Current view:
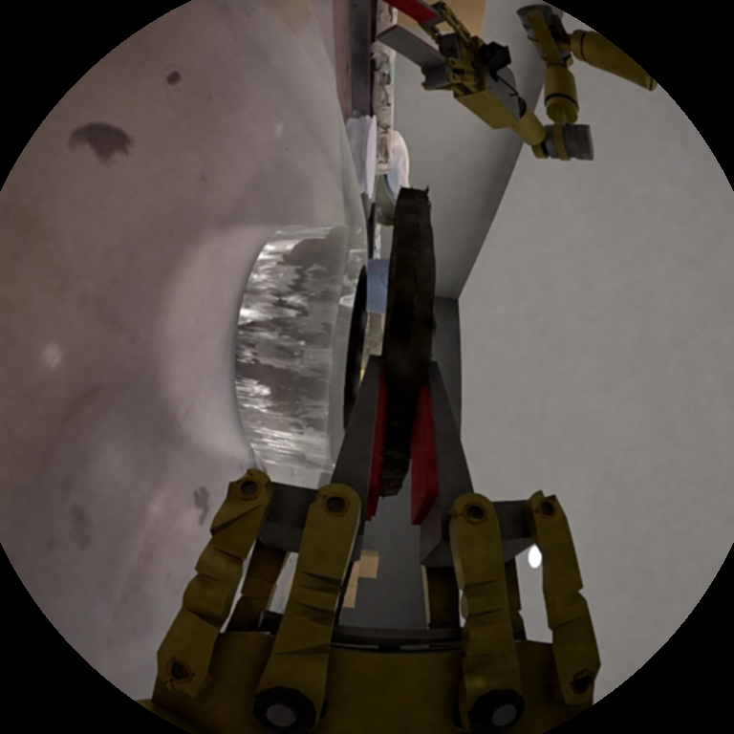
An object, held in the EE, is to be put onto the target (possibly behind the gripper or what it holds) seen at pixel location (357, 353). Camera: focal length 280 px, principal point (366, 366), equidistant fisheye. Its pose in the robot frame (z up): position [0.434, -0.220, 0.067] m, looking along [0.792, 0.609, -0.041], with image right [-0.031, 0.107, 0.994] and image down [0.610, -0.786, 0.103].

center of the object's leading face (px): (381, 346)
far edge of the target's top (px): (363, 353)
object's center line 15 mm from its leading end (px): (402, 348)
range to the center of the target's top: 21.6 cm
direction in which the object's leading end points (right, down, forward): [-0.99, -0.10, 0.04]
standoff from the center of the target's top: 17.4 mm
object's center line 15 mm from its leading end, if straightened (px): (402, 348)
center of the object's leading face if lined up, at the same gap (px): (380, 355)
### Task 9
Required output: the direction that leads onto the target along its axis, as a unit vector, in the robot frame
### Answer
[0.00, 0.00, -1.00]
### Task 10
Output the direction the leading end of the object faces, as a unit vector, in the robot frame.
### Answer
[0.00, 0.00, -1.00]
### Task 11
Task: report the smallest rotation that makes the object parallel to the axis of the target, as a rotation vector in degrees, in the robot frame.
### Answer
[0, 0, 0]
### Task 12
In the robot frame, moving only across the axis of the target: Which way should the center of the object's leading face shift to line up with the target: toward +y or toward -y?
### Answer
+y
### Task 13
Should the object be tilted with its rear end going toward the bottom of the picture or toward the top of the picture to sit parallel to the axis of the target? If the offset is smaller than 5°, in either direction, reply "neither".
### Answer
neither
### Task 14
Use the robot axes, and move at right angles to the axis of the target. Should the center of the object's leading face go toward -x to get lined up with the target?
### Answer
no
